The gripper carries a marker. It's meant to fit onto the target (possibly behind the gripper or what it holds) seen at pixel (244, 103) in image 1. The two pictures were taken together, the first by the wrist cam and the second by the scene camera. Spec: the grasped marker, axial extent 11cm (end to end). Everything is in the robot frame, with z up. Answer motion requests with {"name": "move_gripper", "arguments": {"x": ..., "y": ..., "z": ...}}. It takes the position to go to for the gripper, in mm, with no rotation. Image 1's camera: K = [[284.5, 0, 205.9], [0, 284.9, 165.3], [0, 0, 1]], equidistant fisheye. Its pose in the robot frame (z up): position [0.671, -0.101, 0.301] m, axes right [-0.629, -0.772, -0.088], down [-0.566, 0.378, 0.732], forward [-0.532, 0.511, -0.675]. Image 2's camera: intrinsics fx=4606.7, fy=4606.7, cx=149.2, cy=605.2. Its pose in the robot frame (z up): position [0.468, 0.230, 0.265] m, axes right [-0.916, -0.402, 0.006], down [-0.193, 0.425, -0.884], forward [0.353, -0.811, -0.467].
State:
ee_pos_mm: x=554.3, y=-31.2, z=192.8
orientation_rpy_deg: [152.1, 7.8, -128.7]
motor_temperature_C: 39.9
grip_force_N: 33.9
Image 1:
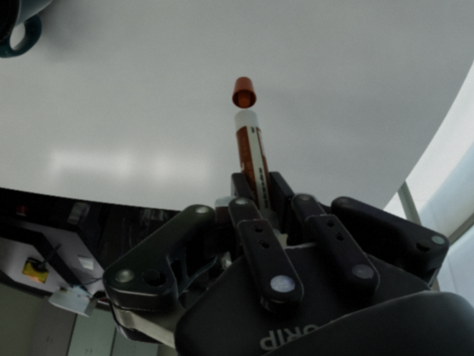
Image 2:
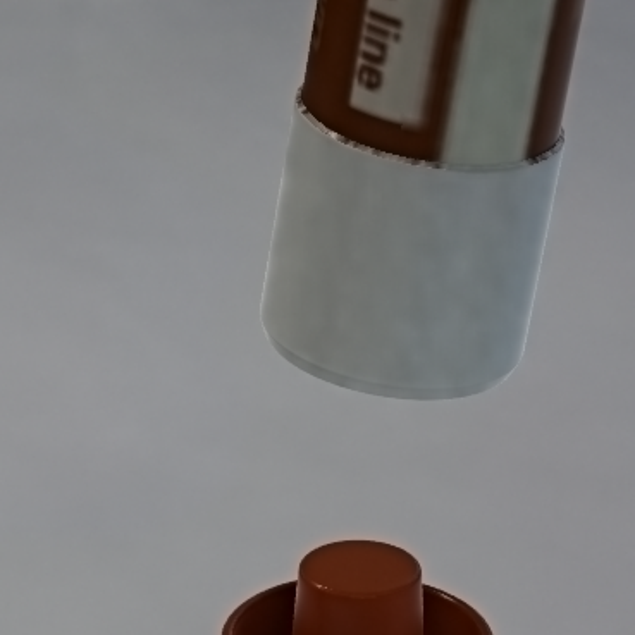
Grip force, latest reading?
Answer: 33.9 N

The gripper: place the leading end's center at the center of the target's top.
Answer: {"name": "move_gripper", "arguments": {"x": 556.0, "y": -31.6, "z": 175.7}}

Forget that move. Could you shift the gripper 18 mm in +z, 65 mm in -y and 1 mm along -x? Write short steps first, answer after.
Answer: Now at x=554.3, y=-31.2, z=192.8
Move by x=-1.0, y=-65.0, z=18.0
x: 554.3 - 1.0 = 553.3
y: -31.2 - 65.0 = -96.2
z: 192.8 + 18.0 = 210.8
Answer: {"name": "move_gripper", "arguments": {"x": 553.3, "y": -96.2, "z": 210.8}}
